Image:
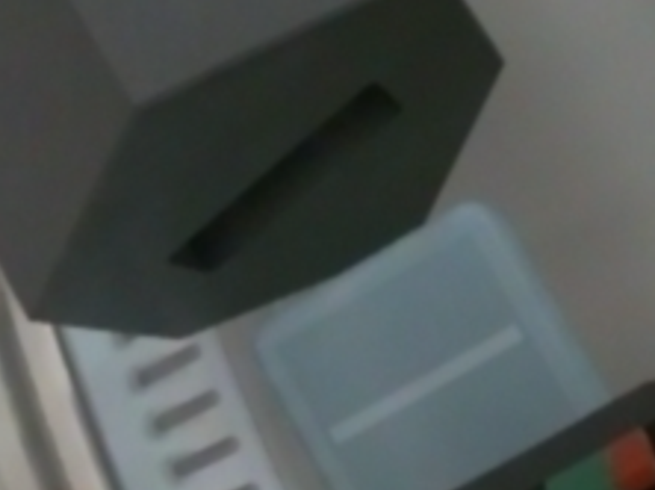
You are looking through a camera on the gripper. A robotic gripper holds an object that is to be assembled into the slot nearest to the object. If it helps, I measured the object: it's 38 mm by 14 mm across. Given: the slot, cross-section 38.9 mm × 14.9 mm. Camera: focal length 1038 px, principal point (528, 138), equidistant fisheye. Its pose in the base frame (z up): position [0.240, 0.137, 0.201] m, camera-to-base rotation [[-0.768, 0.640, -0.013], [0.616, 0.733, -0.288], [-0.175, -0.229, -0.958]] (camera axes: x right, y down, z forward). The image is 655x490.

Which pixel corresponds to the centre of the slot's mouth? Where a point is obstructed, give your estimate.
(286, 183)
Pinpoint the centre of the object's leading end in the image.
(367, 265)
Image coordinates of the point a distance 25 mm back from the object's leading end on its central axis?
(459, 426)
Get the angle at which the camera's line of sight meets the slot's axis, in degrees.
67°
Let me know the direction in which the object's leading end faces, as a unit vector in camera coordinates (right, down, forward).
[-0.50, -0.85, 0.18]
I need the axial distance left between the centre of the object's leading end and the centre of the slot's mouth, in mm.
17.0 mm
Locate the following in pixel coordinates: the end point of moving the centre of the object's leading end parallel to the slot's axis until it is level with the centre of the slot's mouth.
(299, 172)
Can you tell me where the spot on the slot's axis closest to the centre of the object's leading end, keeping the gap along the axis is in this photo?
(354, 276)
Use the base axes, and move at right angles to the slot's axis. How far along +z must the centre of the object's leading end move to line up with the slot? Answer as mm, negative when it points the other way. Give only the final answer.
0.2
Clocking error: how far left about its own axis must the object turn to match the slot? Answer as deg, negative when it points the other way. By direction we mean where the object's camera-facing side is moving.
1
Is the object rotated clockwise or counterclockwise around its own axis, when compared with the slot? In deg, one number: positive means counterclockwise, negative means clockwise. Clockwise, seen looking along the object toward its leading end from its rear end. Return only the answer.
-1
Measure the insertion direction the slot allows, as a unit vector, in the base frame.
[0.00, -1.00, 0.00]
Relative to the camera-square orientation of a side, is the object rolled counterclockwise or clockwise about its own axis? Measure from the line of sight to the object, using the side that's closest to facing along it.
counterclockwise
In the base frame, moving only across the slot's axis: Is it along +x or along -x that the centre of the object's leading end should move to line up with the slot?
+x
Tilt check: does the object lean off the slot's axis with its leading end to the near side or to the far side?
near side
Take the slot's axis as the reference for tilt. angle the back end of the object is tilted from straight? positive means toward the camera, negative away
-8°
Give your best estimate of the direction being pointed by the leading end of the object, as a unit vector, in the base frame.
[-0.16, -0.98, 0.11]
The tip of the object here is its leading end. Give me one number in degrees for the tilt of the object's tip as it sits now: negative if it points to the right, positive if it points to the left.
-8°
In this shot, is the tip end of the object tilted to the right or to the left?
It's tilted to the right.
